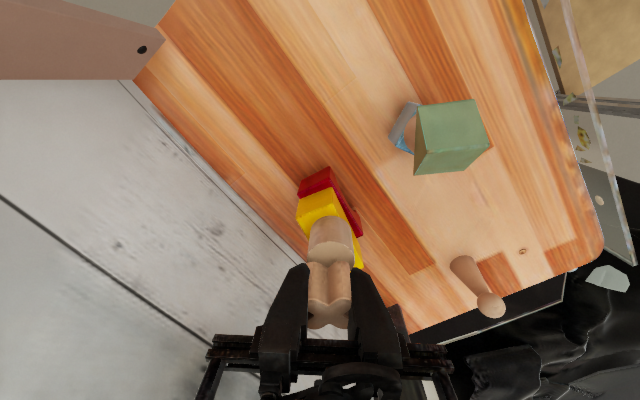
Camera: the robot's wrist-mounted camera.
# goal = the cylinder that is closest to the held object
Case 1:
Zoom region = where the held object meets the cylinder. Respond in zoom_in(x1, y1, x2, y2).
zoom_in(260, 200, 390, 330)
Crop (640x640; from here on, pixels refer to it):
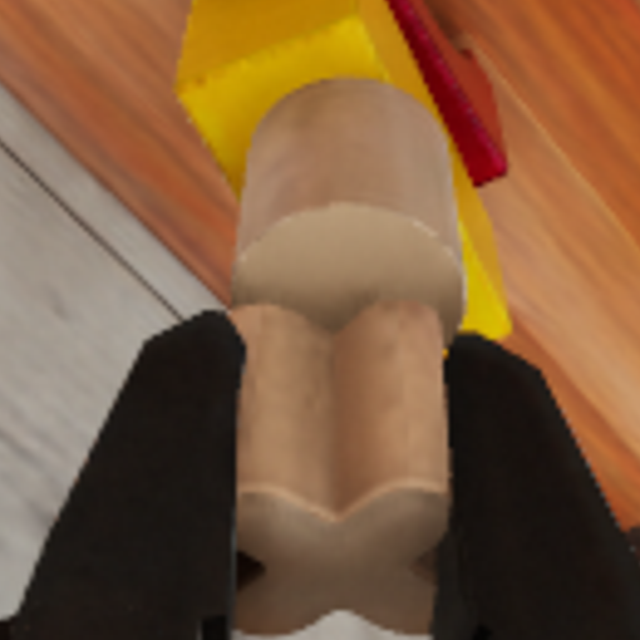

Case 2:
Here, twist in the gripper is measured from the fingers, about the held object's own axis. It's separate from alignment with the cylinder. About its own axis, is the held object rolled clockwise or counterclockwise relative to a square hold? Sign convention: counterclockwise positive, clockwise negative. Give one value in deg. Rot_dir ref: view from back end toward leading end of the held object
7

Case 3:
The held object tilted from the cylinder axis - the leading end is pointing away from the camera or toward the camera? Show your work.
If it were straight, the held object would be seen about 44° from end-on
It's seen about 49° from end-on
Its back end leans 49 - 44 = 5° away from the camera, so its leading end points toward the camera
Answer: toward

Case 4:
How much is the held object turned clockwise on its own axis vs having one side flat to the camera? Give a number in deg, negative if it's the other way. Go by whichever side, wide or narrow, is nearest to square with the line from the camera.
-3

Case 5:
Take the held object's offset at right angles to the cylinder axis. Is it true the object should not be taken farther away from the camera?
Yes

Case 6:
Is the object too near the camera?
No
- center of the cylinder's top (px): (348, 302)
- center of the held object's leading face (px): (335, 378)
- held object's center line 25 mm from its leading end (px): (336, 568)
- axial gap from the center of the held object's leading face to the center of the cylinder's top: 1.5 mm
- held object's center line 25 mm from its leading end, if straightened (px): (333, 556)
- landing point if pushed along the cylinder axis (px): (335, 369)
